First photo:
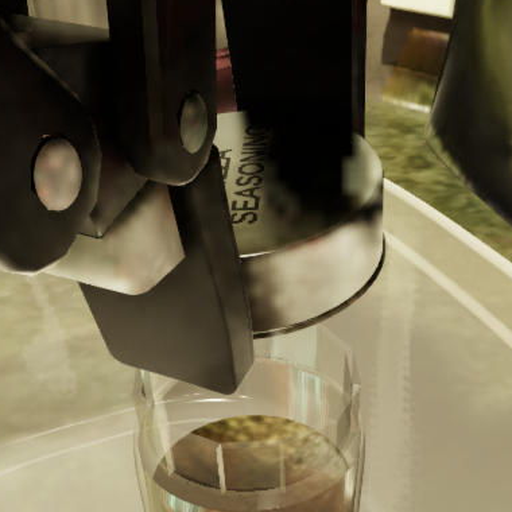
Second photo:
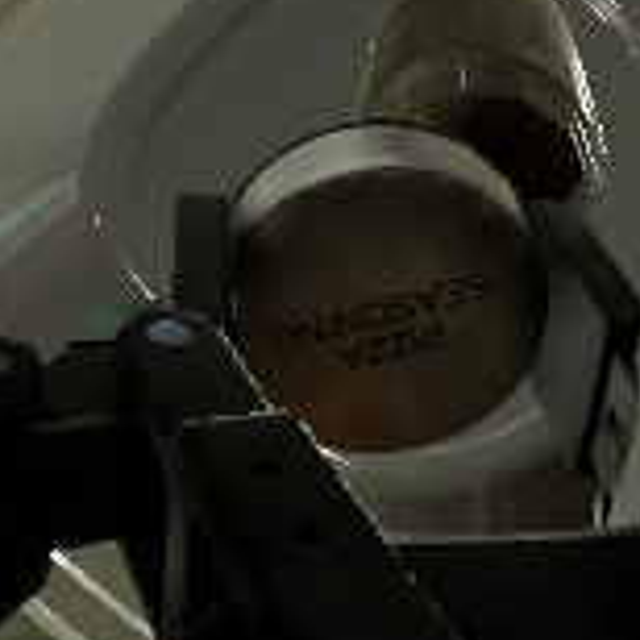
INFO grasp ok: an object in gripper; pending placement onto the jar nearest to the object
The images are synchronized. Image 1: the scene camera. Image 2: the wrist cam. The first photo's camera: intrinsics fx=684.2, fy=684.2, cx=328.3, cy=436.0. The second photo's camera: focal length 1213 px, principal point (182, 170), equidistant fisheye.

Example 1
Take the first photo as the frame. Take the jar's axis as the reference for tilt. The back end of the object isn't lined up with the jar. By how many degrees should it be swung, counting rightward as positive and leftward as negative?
+7°

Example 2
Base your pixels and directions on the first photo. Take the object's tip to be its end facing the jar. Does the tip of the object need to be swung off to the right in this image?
No.

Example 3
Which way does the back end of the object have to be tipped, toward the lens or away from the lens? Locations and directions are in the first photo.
Away from the lens

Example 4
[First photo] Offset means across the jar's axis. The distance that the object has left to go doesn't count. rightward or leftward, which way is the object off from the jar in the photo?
rightward

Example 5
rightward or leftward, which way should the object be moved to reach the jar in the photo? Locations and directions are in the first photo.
leftward

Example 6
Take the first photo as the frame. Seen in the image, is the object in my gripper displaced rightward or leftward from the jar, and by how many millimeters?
Rightward, 1.5 mm

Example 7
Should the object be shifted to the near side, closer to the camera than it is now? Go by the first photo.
Yes

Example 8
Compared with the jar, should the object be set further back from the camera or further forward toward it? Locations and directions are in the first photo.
Further forward

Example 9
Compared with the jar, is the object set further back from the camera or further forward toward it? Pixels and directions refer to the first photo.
Further back
